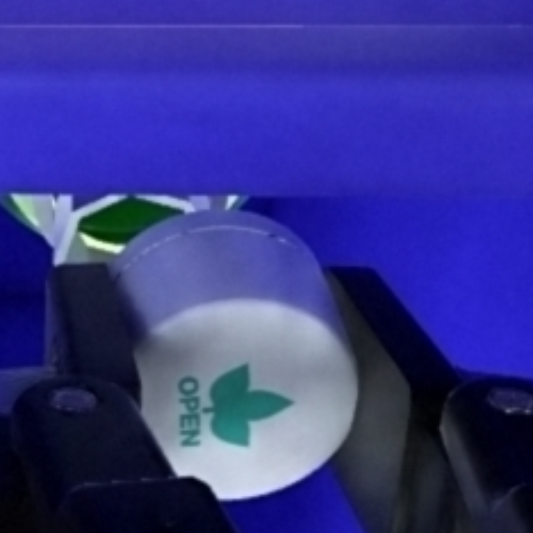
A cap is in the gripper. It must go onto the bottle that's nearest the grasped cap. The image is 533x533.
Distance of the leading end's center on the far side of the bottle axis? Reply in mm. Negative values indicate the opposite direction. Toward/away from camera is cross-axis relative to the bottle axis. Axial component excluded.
-9.5
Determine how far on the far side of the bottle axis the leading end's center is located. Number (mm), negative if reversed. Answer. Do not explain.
-9.5
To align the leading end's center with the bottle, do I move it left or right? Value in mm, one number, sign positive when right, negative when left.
-9.4
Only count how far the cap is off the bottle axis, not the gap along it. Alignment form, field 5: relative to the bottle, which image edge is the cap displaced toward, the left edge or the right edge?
Right edge
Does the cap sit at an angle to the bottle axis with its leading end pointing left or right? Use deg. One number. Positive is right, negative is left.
-3
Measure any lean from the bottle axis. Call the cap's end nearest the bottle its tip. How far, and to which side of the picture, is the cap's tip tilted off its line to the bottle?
3° to the left
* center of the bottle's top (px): (134, 257)
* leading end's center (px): (208, 308)
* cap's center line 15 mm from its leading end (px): (226, 378)
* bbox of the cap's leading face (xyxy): [94, 208, 324, 398]
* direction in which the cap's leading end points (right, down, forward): [0.02, -0.56, 0.83]
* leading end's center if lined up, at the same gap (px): (142, 373)
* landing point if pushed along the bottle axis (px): (191, 196)
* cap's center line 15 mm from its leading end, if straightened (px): (219, 379)
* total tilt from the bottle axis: 3°
